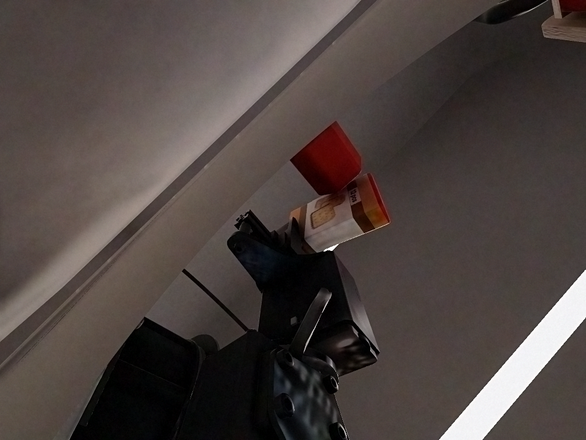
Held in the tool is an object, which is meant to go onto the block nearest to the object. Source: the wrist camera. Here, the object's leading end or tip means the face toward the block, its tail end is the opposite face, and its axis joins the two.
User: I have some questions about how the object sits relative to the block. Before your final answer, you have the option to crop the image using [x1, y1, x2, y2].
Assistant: [260, 100, 430, 270]
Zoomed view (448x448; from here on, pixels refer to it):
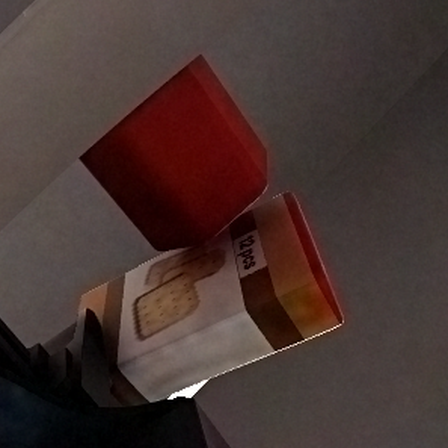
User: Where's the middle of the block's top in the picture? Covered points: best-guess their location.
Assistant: [212, 203]
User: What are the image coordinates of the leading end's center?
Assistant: [176, 286]
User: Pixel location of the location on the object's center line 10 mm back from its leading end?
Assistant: [193, 312]
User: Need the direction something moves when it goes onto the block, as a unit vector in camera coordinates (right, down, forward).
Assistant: [-0.64, -0.66, -0.40]
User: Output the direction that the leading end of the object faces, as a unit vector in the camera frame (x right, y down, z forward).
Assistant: [-0.56, -0.71, -0.42]
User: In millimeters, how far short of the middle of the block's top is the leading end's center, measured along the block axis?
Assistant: 5.2 mm
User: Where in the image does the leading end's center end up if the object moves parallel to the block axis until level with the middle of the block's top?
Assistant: [165, 273]
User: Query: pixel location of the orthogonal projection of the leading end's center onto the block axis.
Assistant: [222, 215]
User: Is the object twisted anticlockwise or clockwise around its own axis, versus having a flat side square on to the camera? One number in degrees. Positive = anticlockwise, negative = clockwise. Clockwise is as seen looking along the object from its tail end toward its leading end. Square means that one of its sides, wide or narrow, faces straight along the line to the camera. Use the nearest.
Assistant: 18.0
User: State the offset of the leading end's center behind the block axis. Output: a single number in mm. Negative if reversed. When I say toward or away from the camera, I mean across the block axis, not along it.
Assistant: -18.2
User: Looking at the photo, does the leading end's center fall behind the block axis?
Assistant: no
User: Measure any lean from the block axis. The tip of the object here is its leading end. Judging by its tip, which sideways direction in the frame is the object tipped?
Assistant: Right
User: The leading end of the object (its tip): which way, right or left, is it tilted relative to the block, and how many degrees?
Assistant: Right, 5.4°
